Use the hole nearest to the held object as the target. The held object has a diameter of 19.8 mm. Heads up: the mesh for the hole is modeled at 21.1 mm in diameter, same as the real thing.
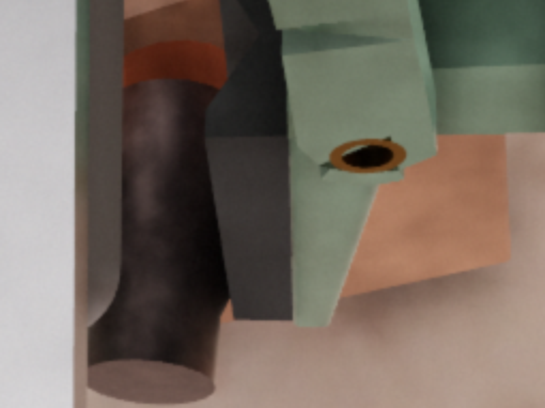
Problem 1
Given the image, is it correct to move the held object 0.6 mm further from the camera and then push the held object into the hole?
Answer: Not yet. That move goes the wrong way. Tilt the held object's back end 10 degrees to the right and 8 degrees nearer to the camera, pivoting on its leading end. Move the held object 0.6 mm nearer to the camera. Then slide it straight in.
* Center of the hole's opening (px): [169, 96]
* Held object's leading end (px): [172, 120]
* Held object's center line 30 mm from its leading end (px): [152, 324]
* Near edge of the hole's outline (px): [163, 41]
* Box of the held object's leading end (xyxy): [99, 78, 247, 157]
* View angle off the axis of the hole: 49 degrees
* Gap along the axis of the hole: 3.7 mm
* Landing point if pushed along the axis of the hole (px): [169, 99]
